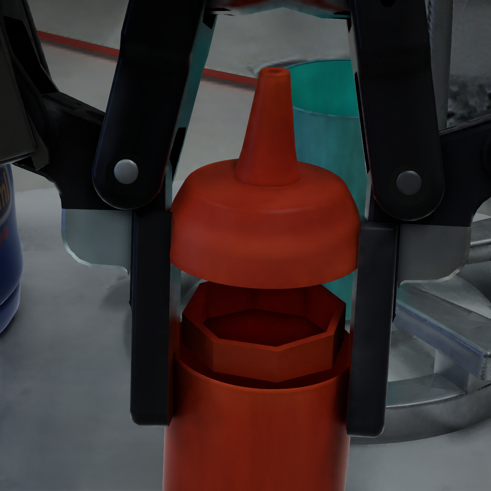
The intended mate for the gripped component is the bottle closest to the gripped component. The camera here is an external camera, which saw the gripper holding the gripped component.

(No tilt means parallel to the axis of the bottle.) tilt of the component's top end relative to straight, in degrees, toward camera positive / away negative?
-5°
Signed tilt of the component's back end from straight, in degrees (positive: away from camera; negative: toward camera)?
+5°
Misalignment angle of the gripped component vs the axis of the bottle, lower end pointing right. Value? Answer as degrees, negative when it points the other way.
0
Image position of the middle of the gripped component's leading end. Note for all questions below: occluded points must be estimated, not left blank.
[263, 250]
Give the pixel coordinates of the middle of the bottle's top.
[265, 308]
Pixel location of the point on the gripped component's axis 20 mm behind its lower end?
[265, 142]
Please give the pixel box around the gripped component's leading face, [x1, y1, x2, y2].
[162, 214, 364, 292]
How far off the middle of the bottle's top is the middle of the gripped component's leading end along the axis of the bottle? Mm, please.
12 mm
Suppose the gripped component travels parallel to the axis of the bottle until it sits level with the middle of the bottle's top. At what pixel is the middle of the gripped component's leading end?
[262, 308]
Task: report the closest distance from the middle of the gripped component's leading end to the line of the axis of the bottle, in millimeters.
1
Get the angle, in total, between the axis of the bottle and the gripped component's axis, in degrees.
5
